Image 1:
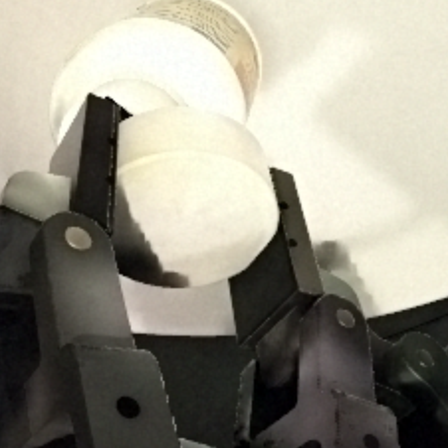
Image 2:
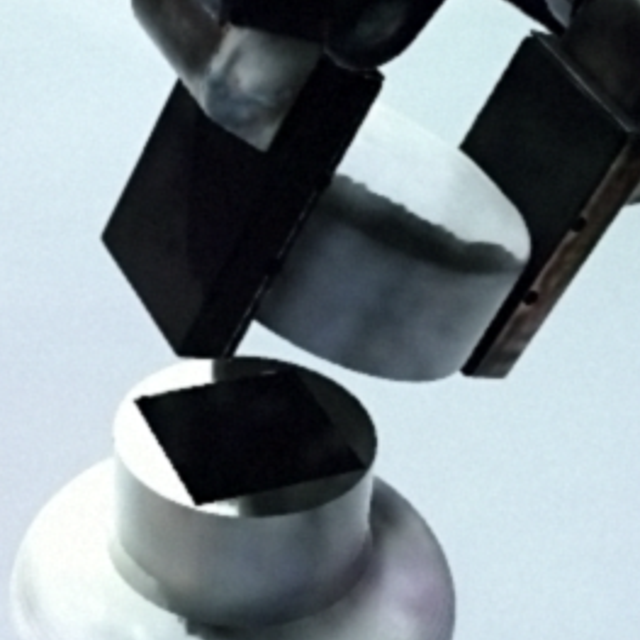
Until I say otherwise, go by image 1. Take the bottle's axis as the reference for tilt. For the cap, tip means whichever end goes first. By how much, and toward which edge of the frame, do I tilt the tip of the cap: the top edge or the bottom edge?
17° toward the bottom edge

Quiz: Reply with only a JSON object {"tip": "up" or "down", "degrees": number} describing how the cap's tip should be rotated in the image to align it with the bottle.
{"tip": "down", "degrees": 17}

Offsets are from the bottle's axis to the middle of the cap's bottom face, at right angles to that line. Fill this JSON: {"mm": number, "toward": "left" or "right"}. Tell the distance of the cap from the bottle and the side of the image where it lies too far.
{"mm": 17.3, "toward": "right"}

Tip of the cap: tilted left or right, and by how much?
Left by 13°

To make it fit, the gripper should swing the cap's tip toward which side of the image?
Right

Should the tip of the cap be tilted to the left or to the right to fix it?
The tip should be tilted to the right.
